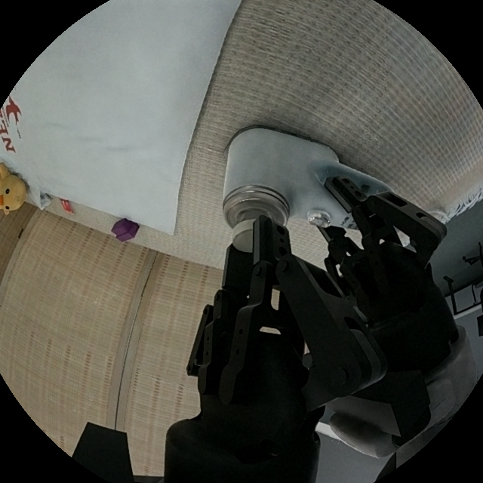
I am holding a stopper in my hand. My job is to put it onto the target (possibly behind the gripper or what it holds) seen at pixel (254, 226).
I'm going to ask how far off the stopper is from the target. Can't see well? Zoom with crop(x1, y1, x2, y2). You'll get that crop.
crop(200, 200, 300, 300)
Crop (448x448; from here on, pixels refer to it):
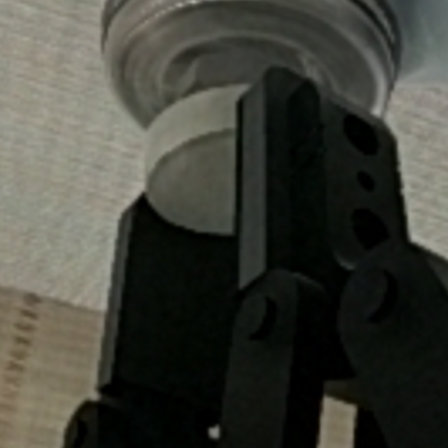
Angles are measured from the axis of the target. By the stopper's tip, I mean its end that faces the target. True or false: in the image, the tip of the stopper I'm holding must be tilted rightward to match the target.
True
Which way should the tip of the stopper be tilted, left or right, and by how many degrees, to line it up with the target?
Right, 11 degrees
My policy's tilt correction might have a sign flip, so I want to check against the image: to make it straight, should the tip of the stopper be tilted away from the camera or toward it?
The tip should be tilted toward the camera.
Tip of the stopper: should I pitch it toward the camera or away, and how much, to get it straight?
Toward, 3°
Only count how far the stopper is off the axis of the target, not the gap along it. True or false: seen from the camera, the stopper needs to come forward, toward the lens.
False
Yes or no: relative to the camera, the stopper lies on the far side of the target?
No
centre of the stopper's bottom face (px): (233, 145)
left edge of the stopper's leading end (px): (143, 148)
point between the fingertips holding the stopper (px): (240, 194)
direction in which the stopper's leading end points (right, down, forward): [-0.06, -0.82, 0.57]
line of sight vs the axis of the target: 53°
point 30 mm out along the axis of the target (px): (222, 273)
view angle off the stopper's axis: 53°
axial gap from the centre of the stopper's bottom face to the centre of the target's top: 7.6 mm
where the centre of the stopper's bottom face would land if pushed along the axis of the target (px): (238, 109)
